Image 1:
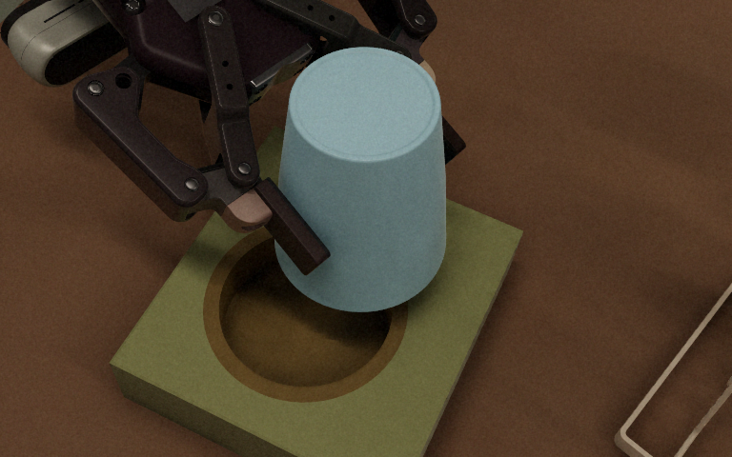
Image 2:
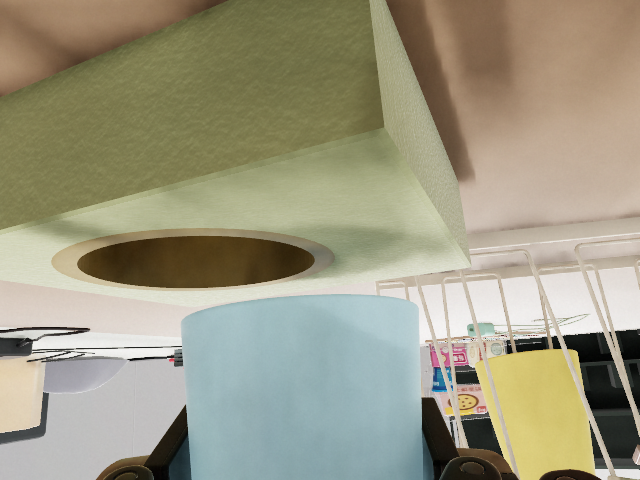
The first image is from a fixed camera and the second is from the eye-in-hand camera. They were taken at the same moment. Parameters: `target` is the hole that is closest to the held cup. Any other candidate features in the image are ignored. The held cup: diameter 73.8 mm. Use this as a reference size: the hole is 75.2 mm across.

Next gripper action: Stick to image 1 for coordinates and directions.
Move the held cup 2.14 cm left and 2.37 cm towards the camera. Then slide it straight in.
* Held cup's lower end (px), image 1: [360, 237]
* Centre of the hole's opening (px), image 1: [306, 304]
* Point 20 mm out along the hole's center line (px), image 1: [306, 282]
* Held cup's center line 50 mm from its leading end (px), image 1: [363, 164]
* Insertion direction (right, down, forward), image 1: [-0.06, 0.53, 0.84]
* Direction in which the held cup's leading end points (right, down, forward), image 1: [-0.03, 0.56, 0.83]
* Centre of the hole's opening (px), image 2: [202, 267]
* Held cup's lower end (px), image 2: [300, 317]
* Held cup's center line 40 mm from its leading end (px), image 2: [308, 455]
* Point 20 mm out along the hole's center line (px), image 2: [202, 328]
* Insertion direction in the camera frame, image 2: [-0.07, -0.96, 0.27]
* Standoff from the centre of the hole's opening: 1.92 cm
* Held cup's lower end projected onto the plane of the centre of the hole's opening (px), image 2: [297, 259]
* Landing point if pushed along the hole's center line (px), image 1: [358, 259]
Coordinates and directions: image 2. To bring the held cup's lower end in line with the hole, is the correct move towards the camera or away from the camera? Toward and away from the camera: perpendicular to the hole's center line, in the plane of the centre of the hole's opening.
Away
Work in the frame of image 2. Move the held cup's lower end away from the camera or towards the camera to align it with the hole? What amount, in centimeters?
Away, 0.74 cm
